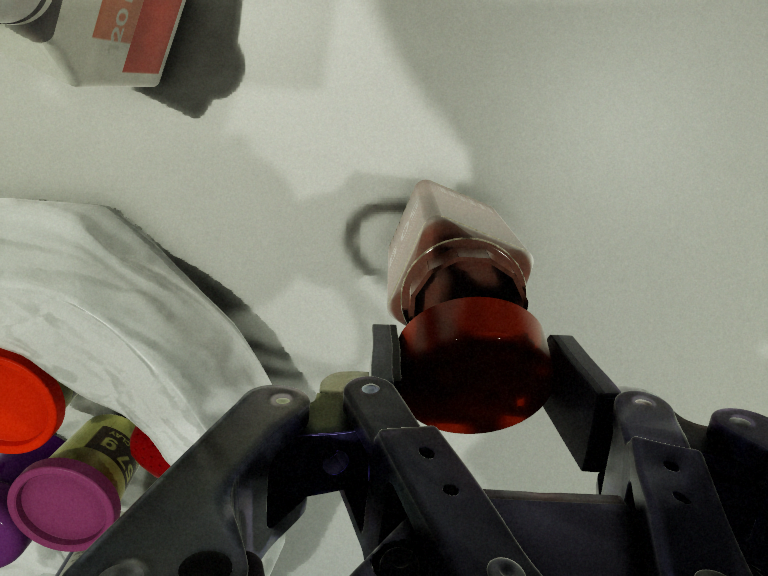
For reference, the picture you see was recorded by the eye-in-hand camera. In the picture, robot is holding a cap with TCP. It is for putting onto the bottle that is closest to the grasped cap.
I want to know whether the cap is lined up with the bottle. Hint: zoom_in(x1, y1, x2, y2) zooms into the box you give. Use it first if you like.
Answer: zoom_in(320, 150, 640, 470)
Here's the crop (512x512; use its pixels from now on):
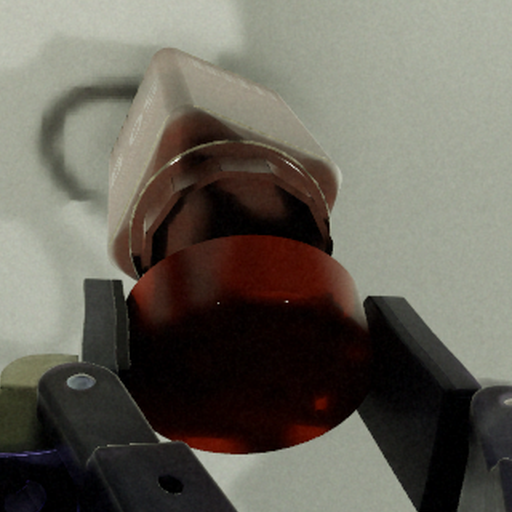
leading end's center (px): [240, 322]
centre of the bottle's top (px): [237, 261]
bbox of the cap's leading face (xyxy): [120, 232, 361, 397]
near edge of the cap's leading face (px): [207, 238]
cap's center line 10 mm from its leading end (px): [245, 364]
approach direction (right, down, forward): [0.01, -0.34, 0.94]
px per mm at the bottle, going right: 5.1
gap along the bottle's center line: 15.2 mm
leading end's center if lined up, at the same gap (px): [248, 294]
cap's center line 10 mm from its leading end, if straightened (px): [247, 348]
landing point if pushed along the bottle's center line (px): [230, 288]

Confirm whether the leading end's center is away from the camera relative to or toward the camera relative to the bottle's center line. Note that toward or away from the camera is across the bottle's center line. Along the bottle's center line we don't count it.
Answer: away

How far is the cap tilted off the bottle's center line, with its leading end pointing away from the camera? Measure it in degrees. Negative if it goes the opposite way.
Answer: -20

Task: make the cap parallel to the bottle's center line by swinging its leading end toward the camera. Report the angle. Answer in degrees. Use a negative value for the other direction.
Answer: -20
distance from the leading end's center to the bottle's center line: 5.8 mm
